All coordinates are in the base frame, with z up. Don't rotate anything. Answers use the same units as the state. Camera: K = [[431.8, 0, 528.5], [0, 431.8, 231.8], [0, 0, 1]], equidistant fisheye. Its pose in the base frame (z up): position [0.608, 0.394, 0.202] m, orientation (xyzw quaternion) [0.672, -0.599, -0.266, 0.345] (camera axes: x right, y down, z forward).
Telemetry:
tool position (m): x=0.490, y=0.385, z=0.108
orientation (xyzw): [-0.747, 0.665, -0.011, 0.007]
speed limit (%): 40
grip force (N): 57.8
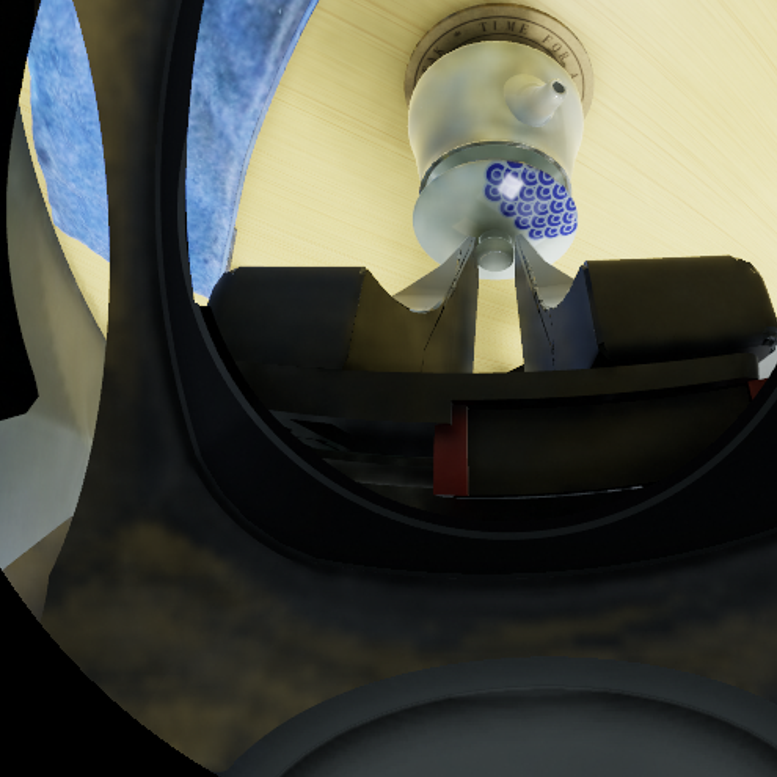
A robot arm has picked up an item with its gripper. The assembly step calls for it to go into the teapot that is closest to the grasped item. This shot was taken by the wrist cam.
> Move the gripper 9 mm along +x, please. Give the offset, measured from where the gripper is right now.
x=0.009, y=0.000, z=0.000
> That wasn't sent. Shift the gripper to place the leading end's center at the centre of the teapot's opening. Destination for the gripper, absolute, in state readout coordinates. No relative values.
x=0.490, y=0.385, z=0.104
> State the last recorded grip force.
57.8 N
